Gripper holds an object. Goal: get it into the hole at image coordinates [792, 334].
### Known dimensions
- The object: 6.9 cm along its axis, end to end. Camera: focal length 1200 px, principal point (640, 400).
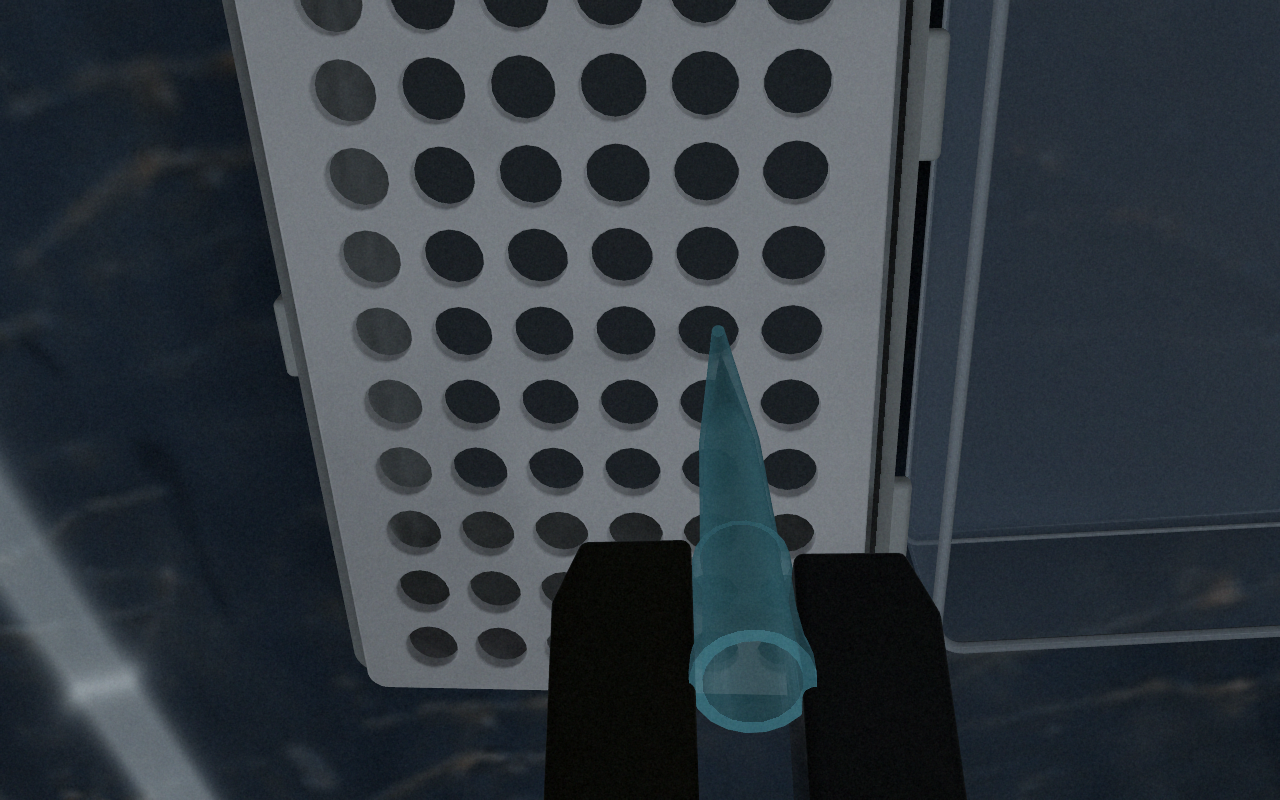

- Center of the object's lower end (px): (718, 331)
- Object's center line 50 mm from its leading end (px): (739, 541)
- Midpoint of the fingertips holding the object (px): (741, 567)
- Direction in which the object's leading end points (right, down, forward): [0.02, -0.42, 0.91]
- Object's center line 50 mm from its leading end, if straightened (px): (709, 578)
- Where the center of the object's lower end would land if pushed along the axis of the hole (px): (718, 325)
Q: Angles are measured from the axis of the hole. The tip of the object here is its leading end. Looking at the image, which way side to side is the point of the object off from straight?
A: Left
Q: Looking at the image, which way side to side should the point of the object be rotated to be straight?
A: Right
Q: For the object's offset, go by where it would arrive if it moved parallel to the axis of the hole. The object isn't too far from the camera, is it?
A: No, it isn't.
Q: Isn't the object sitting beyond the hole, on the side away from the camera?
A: No
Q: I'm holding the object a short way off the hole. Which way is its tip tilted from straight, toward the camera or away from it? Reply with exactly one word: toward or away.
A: away
